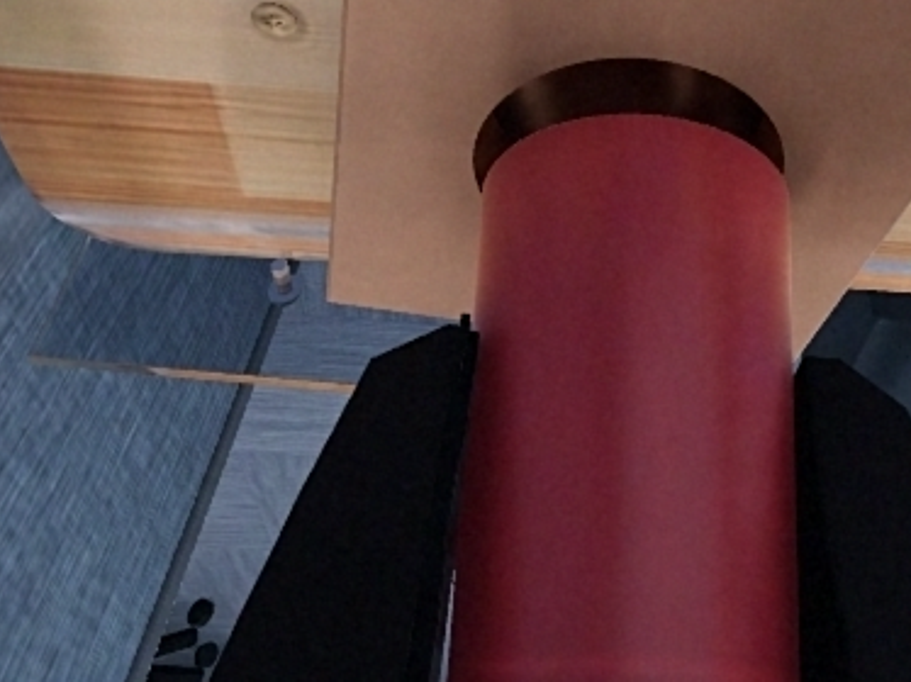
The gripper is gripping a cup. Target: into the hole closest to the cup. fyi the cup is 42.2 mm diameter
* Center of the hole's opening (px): [628, 172]
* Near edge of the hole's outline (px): [628, 57]
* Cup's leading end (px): [635, 207]

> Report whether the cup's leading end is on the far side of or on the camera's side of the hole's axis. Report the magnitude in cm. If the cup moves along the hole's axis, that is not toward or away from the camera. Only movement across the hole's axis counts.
Far side, 0.38 cm

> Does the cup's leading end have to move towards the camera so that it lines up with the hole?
Yes

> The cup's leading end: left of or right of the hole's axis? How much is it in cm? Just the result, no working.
Right, 0.10 cm
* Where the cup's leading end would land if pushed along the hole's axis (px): [635, 189]

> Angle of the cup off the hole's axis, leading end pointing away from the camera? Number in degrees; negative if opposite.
-6

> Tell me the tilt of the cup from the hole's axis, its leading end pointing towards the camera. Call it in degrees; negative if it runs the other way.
+6
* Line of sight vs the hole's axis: 50°

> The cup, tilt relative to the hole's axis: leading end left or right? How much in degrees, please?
Right, 1°
